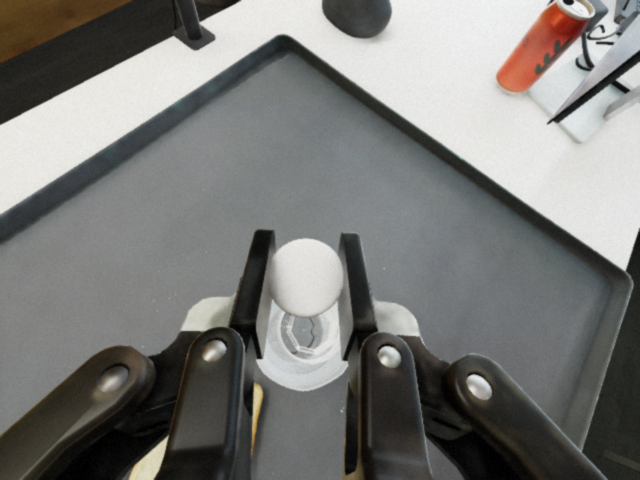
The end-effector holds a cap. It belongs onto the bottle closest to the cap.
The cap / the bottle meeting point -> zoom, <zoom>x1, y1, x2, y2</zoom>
<zoom>180, 180, 410, 410</zoom>
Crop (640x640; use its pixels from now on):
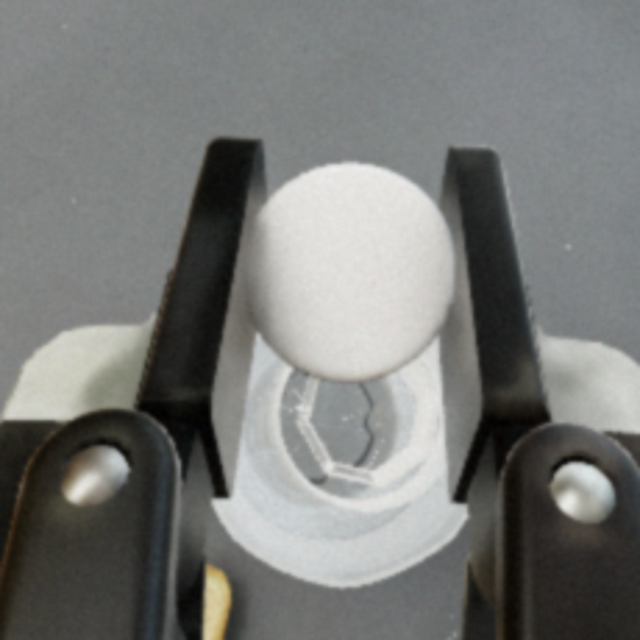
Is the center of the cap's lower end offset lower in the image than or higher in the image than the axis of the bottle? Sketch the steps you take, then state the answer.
Leading end at x=348, y=279, bottle at x=371, y=408
Gap along the axis ≈ 13.5 mm
Pushed straight on, it lands at x=342, y=296
Its miss has a component of 111.6 px toward the top of the picture
Scale that way ≈ 6.79 px/mm
Offset = 111.6 / 6.79 = 16.4 mm
Answer: higher
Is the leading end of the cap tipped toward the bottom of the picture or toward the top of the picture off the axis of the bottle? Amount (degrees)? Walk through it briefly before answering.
Leading end at x=348, y=279
10 mm back along its center line: x=349, y=272
If it were straight, that would be at x=354, y=263
The difference has a component of 9.7 px toward the bottom of the picture
At about 7.93 px/mm, that's 9.7 / 7.93 = 1.2 mm
Its back end leans asin(1.2 / 10) = 7° that way, so its leading end points toward the top of the picture
Answer: 7 deg up
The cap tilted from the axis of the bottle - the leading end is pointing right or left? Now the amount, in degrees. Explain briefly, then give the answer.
Leading end at x=348, y=279
10 mm back along its center line: x=349, y=272
If it were straight, that would be at x=354, y=263
The difference has a component of 4.7 px left
At about 8.03 px/mm, that's 4.7 / 8.03 = 0.6 mm
Its back end leans asin(0.6 / 10) = 3° that way, so its leading end points right
Answer: 3 deg right
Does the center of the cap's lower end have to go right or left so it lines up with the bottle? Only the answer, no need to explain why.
right
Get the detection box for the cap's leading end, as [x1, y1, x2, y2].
[247, 181, 448, 383]
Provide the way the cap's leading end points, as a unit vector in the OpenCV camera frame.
[-0.07, 0.23, 0.97]
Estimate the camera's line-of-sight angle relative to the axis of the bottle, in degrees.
6
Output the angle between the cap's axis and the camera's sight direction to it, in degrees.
4
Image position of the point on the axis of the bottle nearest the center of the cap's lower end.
x=381, y=405
